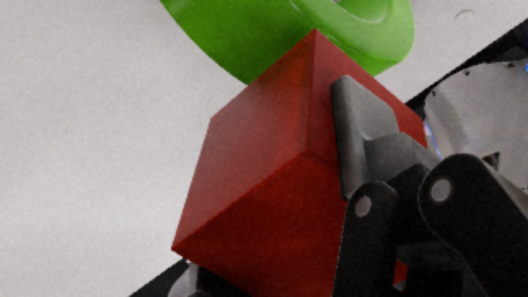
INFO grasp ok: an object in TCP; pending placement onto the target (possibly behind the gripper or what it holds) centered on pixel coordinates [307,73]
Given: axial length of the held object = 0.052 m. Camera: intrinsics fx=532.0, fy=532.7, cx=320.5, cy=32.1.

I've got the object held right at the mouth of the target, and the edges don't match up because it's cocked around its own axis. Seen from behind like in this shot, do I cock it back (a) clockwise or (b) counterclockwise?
a

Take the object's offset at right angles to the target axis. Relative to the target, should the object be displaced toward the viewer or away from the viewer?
Away from the viewer

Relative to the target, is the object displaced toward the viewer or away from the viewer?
Toward the viewer

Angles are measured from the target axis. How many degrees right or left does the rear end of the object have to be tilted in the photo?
8° right.

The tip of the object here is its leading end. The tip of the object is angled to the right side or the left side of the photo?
It is angled to the right side.

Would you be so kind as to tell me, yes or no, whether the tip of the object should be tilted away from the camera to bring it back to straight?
No

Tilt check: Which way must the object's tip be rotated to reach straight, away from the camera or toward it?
The tip must be rotated 21° toward the camera.
